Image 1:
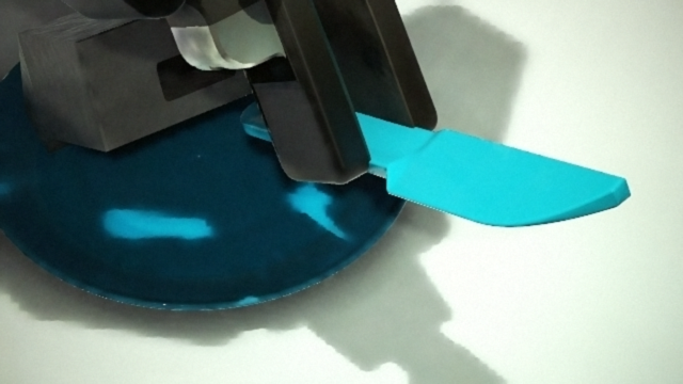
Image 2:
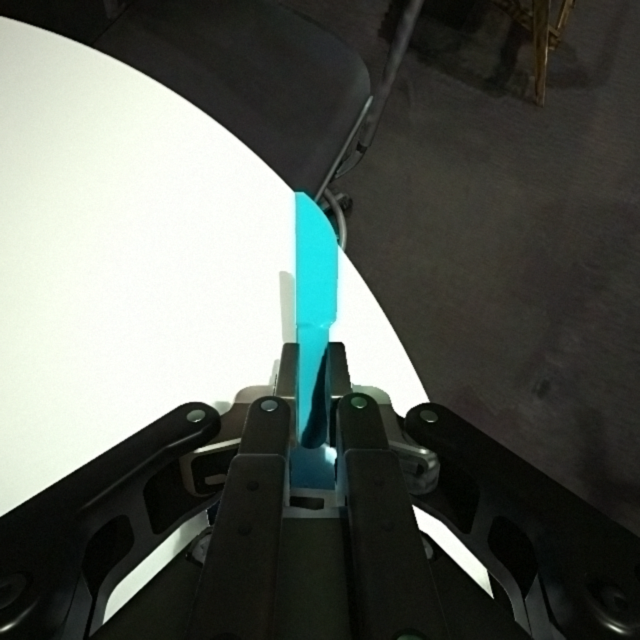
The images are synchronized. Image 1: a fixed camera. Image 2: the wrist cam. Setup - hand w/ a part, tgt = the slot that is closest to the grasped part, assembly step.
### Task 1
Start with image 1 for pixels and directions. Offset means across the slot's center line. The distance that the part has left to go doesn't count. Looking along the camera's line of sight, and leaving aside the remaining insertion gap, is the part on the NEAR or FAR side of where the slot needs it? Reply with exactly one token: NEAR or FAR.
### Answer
NEAR

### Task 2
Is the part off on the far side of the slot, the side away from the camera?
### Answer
No

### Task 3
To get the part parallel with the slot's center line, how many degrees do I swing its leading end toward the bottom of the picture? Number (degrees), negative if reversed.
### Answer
4

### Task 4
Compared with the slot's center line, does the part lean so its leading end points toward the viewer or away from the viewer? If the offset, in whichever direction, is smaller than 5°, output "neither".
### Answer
neither

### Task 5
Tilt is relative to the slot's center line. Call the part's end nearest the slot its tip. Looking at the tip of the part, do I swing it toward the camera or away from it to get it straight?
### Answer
Away

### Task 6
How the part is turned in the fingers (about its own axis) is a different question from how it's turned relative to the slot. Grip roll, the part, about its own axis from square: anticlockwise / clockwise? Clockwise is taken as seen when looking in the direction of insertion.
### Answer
anticlockwise

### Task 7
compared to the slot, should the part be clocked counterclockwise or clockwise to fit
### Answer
clockwise

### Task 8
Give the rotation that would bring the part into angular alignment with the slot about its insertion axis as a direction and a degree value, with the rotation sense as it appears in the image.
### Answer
clockwise 11 deg

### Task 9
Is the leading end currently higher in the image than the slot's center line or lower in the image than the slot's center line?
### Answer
lower

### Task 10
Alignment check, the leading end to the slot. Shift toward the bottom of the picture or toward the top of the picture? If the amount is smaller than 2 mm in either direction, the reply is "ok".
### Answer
up

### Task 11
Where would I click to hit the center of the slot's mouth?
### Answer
(196, 69)

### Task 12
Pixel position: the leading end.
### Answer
(254, 108)

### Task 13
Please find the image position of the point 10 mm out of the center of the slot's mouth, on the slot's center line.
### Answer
(220, 73)

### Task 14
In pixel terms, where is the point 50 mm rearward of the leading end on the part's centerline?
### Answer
(401, 152)

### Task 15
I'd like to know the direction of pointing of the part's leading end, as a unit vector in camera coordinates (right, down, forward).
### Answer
[-0.58, -0.20, 0.79]

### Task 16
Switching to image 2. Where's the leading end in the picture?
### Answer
(311, 447)

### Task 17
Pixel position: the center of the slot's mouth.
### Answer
(302, 504)

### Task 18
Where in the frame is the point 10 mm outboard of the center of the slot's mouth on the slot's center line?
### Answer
(302, 487)

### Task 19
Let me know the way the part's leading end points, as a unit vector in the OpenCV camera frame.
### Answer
[-0.01, 0.97, 0.26]

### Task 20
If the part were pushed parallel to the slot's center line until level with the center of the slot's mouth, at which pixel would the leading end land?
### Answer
(311, 496)

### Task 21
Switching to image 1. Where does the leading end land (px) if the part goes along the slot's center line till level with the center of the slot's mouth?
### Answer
(189, 96)
